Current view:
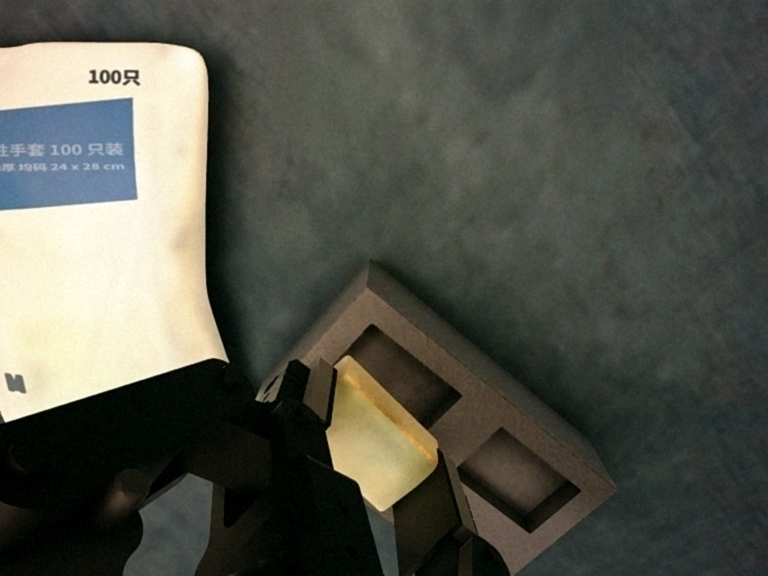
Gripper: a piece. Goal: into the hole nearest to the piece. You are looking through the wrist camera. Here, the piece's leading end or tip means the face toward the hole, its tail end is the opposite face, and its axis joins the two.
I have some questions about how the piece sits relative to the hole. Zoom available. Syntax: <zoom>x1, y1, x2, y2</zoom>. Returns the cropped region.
<zoom>140, 210, 500, 570</zoom>
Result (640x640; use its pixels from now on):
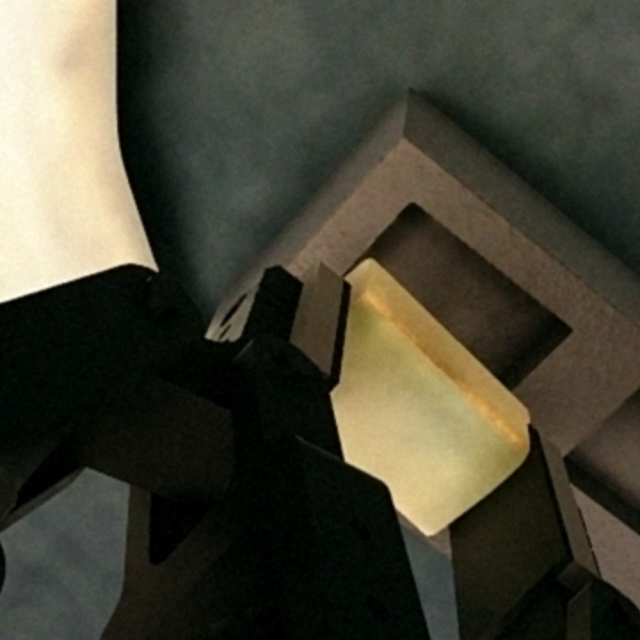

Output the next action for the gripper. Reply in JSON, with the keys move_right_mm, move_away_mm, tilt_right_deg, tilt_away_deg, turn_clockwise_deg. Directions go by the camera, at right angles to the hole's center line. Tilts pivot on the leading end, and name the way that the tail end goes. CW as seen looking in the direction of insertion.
{"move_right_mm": 8.6, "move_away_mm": 0.1, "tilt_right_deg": 0, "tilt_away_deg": 1, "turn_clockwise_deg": -6}

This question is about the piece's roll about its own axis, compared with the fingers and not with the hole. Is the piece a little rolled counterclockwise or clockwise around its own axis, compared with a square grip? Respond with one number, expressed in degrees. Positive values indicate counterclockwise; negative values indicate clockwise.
-6
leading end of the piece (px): [401, 371]
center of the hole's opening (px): [449, 313]
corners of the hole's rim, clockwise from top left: [411, 200], [574, 330], [483, 418], [323, 296]
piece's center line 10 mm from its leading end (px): [398, 402]
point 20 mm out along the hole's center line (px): [449, 366]
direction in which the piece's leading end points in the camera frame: [0.02, -0.30, 0.95]
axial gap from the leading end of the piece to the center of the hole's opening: 22.5 mm
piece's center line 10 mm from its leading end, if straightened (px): [398, 403]
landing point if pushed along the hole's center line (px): [406, 310]
